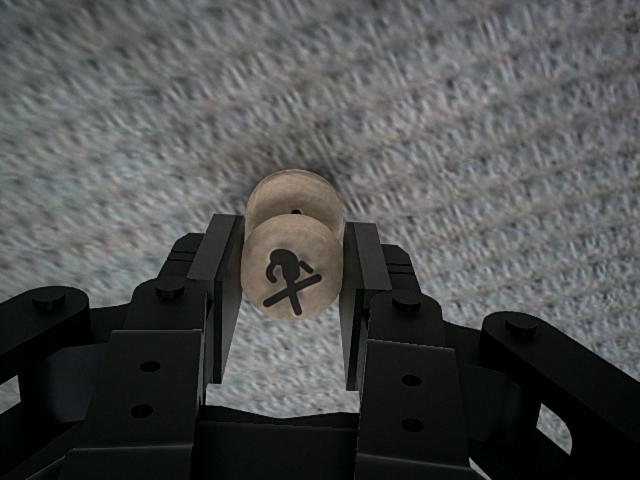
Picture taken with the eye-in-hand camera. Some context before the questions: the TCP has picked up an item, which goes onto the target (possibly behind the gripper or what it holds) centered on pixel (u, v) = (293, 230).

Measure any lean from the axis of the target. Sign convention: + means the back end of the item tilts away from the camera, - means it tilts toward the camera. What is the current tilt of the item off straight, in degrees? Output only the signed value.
-17.8
